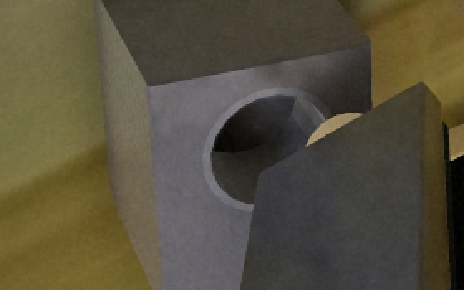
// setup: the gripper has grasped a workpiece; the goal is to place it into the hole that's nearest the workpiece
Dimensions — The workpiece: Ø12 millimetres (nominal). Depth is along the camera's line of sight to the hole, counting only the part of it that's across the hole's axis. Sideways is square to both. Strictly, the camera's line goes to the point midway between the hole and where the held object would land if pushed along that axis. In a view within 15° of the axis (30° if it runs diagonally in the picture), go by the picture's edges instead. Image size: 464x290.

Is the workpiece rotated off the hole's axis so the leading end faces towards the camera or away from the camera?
away
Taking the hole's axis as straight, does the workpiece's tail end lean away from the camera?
no
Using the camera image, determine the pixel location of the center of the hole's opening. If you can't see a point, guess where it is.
(271, 150)
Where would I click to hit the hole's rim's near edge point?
(241, 107)
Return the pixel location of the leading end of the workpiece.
(346, 160)
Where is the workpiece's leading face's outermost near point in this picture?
(321, 123)
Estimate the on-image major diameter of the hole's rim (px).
125
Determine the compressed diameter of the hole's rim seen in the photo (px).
101
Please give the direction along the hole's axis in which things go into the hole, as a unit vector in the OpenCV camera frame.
[-0.42, -0.37, 0.83]
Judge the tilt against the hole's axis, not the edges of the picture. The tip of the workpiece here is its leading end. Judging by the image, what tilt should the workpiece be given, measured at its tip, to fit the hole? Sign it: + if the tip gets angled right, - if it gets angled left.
9.5°
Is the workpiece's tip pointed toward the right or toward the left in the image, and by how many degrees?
Toward the left, 9.5°
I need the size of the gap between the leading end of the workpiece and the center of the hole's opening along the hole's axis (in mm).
9.8
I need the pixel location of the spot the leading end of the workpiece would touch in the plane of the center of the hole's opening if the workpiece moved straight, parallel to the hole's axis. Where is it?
(320, 123)
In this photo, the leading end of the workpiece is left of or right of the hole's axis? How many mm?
7.0 mm right
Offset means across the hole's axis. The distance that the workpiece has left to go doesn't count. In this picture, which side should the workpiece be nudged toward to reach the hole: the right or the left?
It should be nudged toward the left.
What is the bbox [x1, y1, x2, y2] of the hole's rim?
[210, 94, 329, 205]
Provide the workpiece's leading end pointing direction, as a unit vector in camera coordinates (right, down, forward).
[-0.50, -0.18, 0.85]
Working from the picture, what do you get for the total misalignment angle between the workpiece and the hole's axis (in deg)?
12.1
